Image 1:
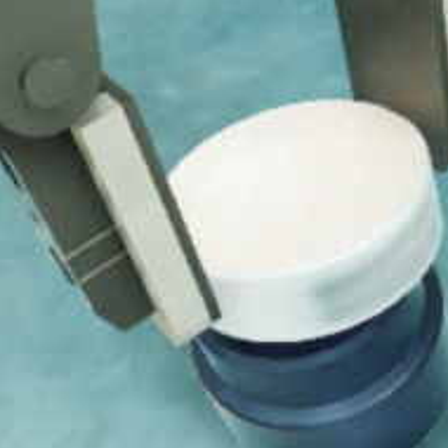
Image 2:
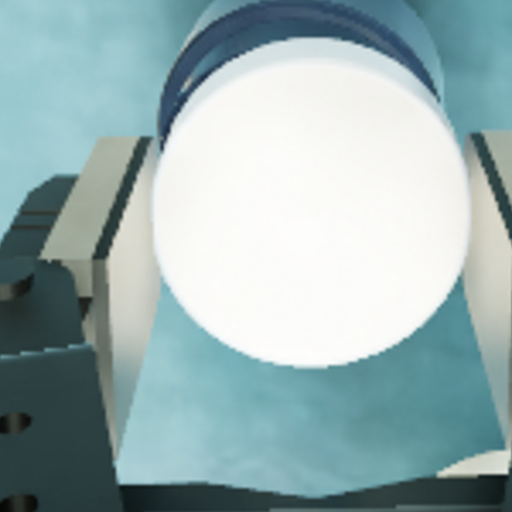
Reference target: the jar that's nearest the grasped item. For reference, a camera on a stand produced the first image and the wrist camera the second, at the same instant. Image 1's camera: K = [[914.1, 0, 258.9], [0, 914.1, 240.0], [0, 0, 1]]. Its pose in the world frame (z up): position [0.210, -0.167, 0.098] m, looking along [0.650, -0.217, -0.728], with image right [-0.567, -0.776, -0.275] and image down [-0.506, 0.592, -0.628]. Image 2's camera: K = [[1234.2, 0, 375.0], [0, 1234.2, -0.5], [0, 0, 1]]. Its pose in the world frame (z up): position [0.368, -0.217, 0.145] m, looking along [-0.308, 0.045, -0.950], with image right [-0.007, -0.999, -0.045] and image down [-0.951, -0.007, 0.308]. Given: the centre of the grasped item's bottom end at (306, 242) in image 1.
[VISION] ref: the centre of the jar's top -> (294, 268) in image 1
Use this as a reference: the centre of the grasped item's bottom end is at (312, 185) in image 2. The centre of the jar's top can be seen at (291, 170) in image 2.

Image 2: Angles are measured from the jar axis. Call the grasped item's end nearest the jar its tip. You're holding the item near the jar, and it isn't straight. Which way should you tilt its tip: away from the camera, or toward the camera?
toward
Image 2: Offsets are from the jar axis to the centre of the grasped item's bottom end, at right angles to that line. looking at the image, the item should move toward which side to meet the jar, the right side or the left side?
the left side
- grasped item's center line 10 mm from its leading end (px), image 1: (289, 190)
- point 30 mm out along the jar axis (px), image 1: (235, 125)
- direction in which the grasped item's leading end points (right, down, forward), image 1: [0.27, 0.74, 0.61]
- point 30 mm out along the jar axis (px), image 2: (262, 288)
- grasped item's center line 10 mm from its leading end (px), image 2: (312, 211)
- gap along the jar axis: 3.5 mm
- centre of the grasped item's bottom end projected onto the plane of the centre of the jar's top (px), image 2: (315, 173)
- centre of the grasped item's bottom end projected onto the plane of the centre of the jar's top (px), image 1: (312, 257)
